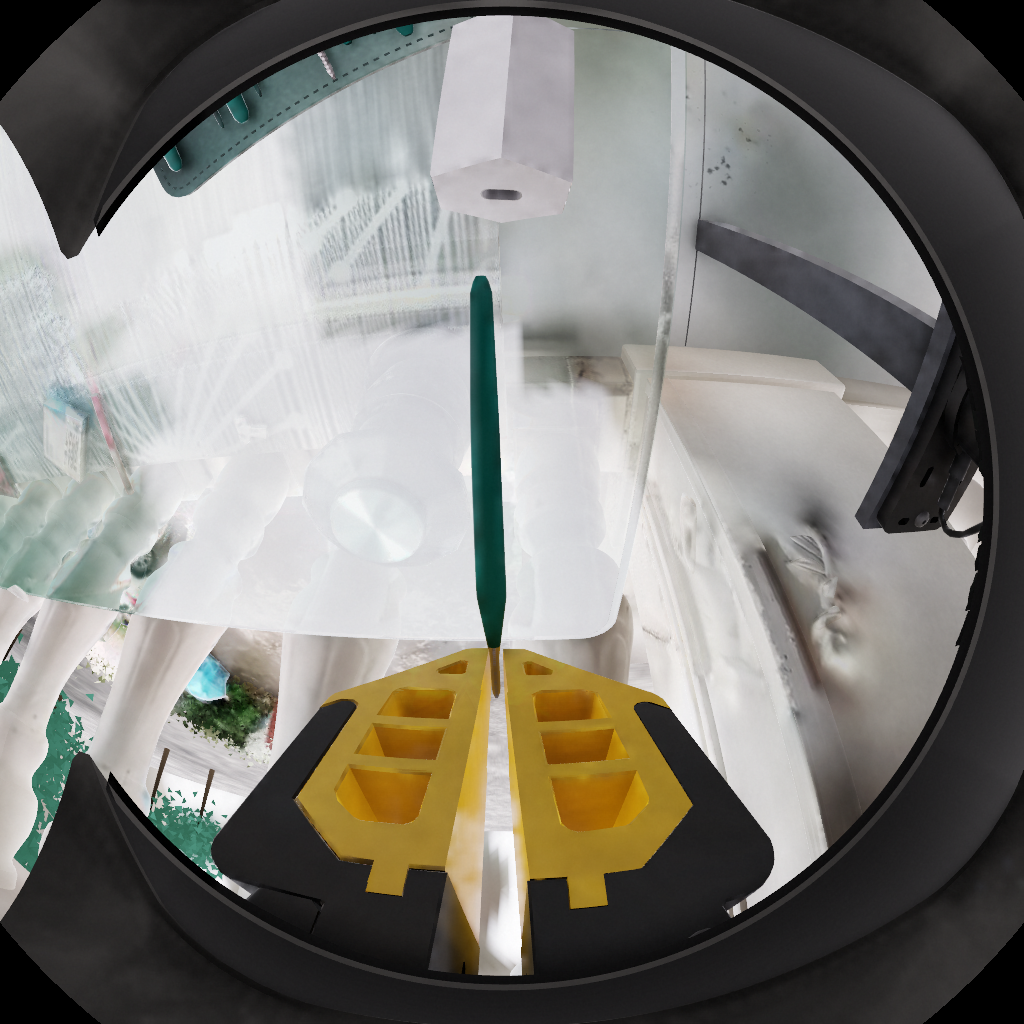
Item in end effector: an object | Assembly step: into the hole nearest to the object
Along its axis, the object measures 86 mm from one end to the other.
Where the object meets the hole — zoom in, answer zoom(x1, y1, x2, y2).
zoom(310, 90, 680, 460)
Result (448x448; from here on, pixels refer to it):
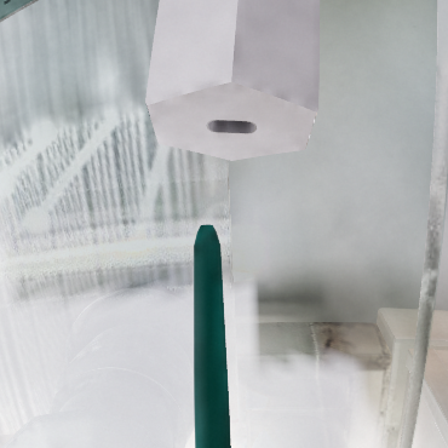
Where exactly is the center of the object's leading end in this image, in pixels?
(206, 225)
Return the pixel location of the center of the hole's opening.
(231, 126)
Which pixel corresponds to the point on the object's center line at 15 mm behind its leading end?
(209, 330)
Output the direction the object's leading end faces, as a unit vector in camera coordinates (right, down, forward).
[-0.03, -0.94, -0.33]
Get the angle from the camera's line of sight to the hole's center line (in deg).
62.6
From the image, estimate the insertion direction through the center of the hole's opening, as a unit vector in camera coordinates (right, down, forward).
[0.05, -0.97, -0.22]
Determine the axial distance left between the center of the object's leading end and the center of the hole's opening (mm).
18.5
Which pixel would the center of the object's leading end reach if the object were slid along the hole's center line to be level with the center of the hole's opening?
(214, 112)
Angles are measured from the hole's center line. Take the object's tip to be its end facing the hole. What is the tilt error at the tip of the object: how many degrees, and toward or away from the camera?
6.3° toward the camera
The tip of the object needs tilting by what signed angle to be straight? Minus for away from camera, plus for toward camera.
-6.3°
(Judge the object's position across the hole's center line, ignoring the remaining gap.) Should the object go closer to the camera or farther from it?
Farther
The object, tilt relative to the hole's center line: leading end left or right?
left
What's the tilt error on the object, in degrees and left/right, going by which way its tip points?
4.8° left
